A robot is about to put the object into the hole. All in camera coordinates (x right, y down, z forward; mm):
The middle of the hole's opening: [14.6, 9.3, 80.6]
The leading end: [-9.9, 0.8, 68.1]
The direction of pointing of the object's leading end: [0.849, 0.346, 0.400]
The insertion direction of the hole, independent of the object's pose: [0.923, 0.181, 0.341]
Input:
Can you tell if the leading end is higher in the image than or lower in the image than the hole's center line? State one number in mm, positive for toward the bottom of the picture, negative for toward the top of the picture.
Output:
-3.4

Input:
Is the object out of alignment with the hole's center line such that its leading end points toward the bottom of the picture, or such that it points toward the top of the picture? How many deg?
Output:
down, 10 degrees

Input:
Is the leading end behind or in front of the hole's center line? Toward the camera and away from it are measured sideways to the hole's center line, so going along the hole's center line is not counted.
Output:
in front
